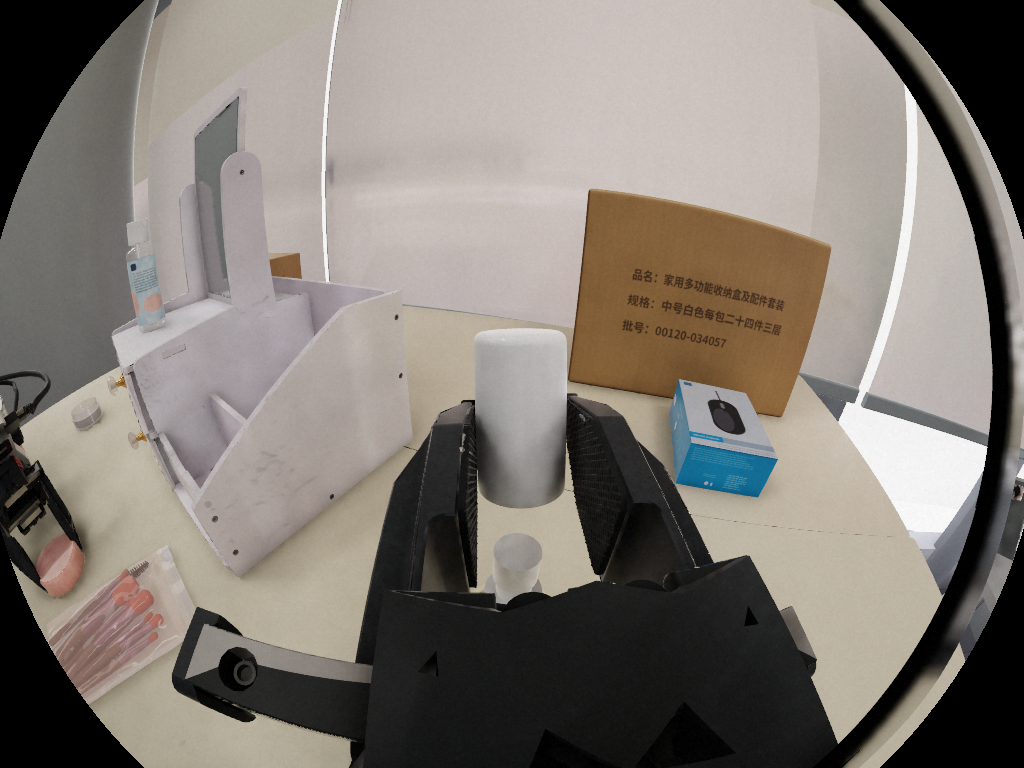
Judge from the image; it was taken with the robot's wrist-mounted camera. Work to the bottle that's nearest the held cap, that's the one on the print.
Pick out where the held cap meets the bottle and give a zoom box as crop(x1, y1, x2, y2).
crop(360, 260, 680, 580)
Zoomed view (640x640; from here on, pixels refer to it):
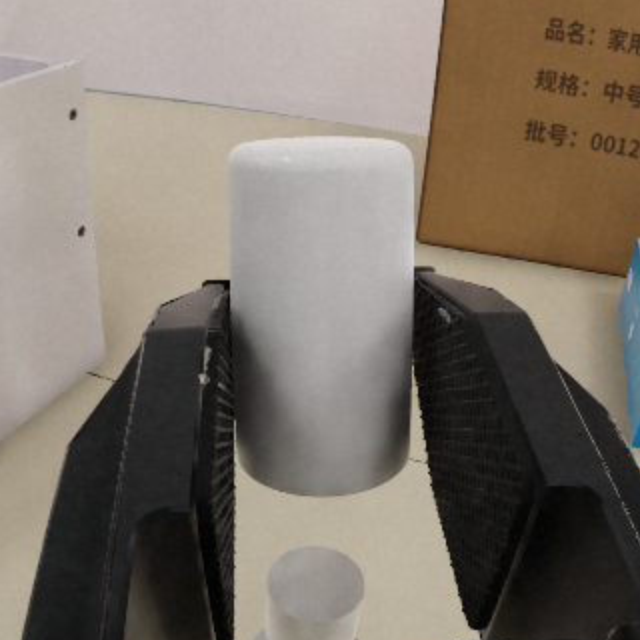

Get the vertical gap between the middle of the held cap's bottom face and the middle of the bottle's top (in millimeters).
17.6

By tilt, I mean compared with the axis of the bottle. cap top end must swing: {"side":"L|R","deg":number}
{"side":"R","deg":5}

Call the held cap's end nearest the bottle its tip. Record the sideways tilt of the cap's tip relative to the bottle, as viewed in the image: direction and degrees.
Right, 5°

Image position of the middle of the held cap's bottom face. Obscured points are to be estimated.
(323, 452)

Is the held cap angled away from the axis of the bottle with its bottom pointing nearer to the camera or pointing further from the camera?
Nearer

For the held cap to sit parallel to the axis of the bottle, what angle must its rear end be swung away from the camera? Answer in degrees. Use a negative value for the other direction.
-14

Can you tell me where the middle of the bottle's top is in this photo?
(316, 579)

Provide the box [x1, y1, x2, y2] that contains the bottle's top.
[266, 542, 365, 619]

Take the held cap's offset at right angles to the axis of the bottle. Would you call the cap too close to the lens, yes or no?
No

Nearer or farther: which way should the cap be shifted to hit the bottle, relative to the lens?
Nearer

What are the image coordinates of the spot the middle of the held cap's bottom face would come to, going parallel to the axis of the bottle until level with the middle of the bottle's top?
(315, 533)
